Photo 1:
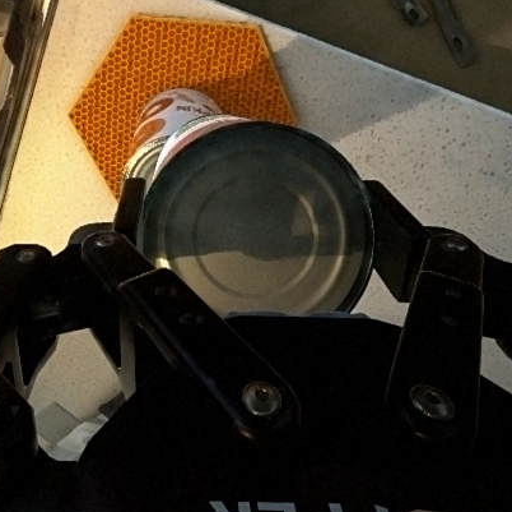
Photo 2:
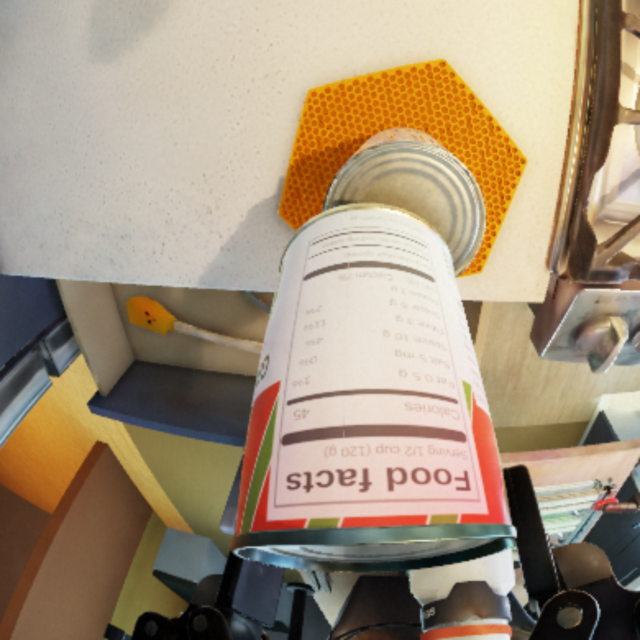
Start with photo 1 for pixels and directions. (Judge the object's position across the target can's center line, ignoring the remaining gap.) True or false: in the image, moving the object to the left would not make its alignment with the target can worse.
True
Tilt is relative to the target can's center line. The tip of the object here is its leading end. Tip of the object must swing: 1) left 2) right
2
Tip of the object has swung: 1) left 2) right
1
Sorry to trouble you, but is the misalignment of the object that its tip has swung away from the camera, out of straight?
Yes
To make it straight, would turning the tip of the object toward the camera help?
Yes
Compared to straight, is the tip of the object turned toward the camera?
No
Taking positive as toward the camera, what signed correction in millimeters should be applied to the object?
-12.8 mm
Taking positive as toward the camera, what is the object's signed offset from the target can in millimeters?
+12.8 mm
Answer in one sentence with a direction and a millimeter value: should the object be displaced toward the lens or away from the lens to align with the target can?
It should be displaced 12.8 mm away from the lens.
